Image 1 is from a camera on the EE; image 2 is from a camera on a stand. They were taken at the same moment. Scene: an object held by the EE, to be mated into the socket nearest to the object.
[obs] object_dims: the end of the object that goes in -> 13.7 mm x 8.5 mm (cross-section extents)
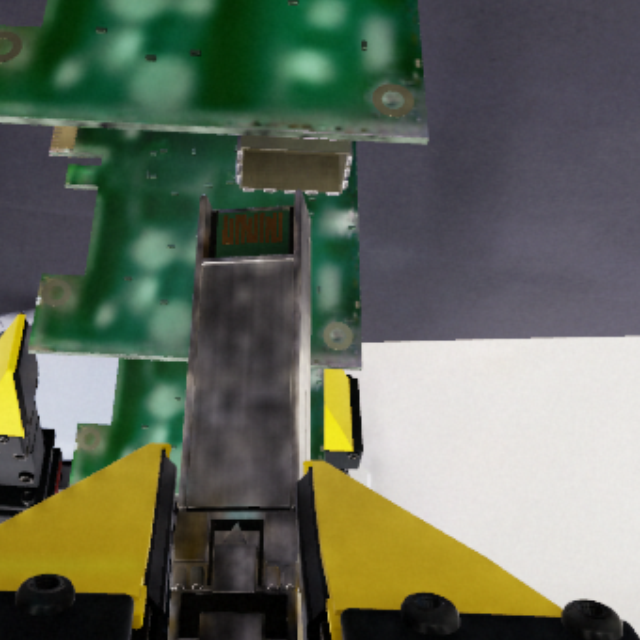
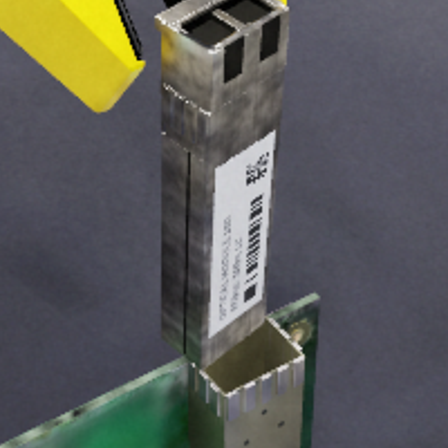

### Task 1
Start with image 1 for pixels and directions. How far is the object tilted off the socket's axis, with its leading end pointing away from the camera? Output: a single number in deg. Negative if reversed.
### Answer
-3.4
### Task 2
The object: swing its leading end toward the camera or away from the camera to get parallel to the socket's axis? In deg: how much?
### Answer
away, 3.4 deg
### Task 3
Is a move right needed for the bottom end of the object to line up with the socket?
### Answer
yes
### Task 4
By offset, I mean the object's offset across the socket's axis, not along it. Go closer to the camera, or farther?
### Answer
Farther.
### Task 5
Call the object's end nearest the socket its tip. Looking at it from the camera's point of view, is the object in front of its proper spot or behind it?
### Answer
front
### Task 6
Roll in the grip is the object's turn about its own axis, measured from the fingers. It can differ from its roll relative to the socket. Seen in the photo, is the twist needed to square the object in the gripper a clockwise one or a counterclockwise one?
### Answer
It's a clockwise twist.
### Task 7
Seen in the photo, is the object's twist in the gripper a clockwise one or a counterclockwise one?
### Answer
It's a counterclockwise twist.
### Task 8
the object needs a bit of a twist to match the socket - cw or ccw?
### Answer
cw
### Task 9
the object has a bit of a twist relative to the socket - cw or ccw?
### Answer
ccw
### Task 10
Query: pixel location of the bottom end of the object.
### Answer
(256, 202)
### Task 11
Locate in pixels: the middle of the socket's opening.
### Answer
(292, 170)
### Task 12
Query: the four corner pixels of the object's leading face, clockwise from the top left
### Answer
(199, 189), (302, 183), (311, 214), (212, 219)
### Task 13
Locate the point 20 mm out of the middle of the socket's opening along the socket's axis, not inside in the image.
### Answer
(290, 304)
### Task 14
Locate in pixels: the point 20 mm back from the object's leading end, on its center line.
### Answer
(250, 347)
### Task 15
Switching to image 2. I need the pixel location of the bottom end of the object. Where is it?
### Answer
(212, 332)
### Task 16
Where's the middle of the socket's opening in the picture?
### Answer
(245, 355)
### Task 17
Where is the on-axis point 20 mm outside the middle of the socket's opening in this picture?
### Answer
(247, 256)
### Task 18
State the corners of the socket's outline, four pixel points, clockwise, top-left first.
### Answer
(188, 354), (265, 317), (302, 355), (225, 394)
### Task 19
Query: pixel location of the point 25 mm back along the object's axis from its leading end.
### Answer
(218, 208)
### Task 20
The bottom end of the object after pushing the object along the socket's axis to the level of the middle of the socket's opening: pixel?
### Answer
(213, 362)
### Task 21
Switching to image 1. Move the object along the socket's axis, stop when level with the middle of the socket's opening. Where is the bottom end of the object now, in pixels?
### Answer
(257, 163)
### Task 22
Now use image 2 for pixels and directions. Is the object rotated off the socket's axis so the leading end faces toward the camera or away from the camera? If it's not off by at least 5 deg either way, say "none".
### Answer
none
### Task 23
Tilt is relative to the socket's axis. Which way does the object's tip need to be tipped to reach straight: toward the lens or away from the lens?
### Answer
Toward the lens, by 2.6°.
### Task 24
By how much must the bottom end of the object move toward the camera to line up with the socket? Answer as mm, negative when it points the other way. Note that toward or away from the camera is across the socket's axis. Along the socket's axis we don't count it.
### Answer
-1.5
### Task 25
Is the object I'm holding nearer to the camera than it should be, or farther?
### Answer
It's nearer than it should be.
